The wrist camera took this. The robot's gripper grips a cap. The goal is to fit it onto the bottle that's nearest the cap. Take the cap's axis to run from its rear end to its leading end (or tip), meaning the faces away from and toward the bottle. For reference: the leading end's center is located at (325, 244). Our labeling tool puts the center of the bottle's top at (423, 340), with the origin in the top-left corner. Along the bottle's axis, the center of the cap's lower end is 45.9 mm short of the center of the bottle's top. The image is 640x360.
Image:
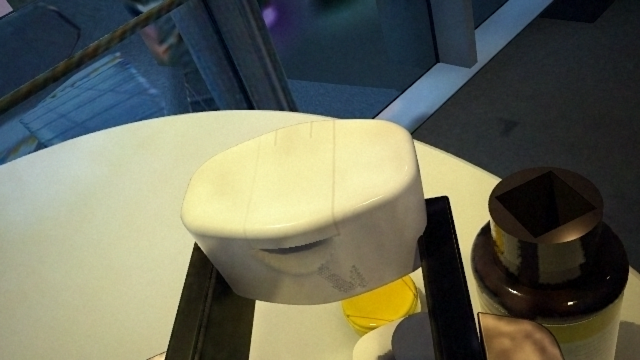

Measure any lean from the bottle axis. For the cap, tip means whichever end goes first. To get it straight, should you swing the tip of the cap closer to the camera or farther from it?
closer

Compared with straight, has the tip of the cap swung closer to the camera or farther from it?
farther

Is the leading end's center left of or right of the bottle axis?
Left

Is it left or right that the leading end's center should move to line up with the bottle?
Right
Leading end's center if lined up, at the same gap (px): (387, 231)
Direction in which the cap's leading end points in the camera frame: [0.28, 0.70, 0.66]
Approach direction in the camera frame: [0.30, 0.71, 0.63]
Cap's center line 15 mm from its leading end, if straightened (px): (303, 197)

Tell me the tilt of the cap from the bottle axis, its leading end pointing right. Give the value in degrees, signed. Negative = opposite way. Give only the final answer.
-1
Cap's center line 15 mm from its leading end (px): (305, 199)
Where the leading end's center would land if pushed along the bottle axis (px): (373, 348)

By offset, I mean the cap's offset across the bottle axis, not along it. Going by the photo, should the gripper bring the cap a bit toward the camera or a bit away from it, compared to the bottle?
A bit toward the camera, 3.2 mm.

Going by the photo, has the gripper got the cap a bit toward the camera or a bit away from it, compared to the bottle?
A bit away from the camera, 3.2 mm.
